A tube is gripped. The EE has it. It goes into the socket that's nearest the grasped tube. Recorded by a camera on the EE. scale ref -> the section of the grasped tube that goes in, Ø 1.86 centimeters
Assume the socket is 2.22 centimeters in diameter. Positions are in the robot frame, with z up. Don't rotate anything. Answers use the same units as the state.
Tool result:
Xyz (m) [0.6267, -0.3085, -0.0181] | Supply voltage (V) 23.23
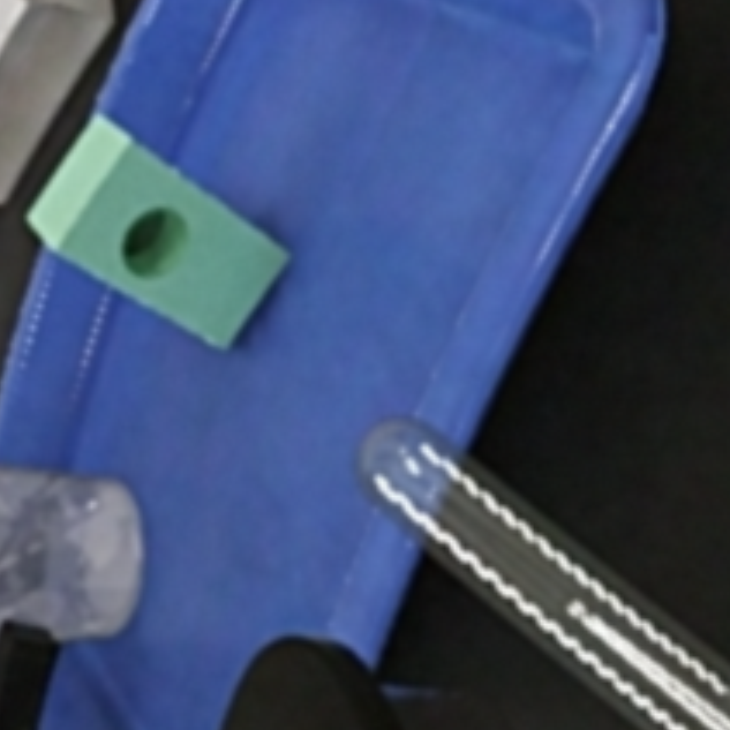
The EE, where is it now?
[0.6267, -0.3085, -0.0181]

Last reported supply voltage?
23.23 V

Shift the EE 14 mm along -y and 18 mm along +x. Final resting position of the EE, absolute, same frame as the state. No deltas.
[0.6447, -0.3225, -0.0181]
